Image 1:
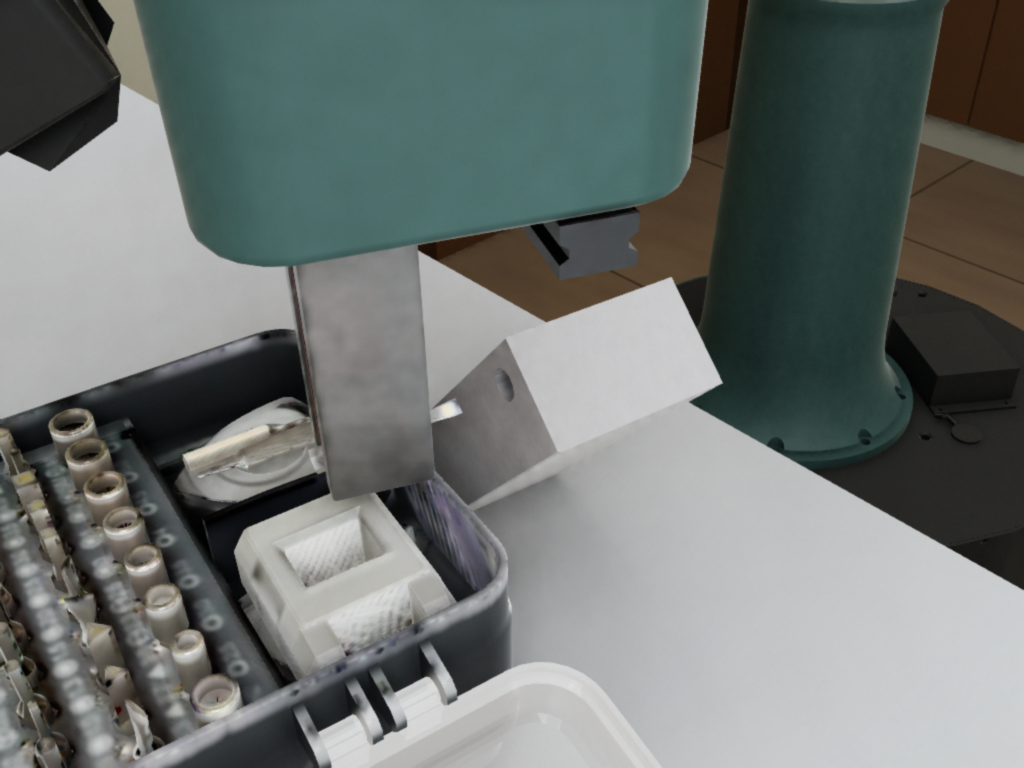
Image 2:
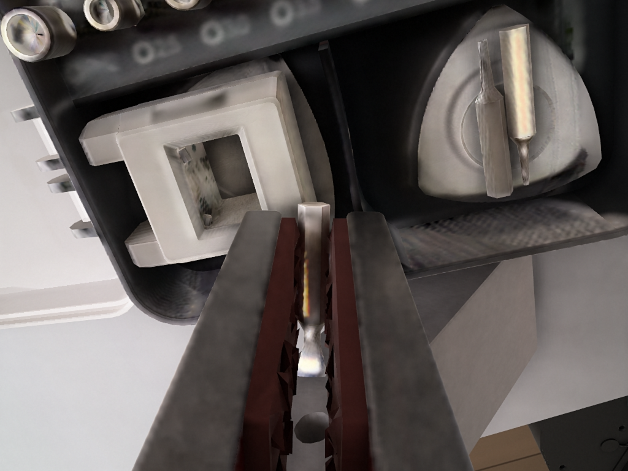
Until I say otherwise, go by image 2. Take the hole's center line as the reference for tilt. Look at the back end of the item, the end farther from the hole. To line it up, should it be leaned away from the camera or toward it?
Toward it

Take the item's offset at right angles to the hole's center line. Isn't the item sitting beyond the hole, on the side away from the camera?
Yes

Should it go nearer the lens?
Yes

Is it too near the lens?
No

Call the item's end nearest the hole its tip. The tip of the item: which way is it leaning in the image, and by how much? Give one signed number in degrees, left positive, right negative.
17°

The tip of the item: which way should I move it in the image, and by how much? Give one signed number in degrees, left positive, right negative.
-17°

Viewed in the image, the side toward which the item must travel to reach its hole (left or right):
Left

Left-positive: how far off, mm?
-2.2 mm

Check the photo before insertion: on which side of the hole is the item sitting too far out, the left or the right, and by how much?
The right, 2.2 mm
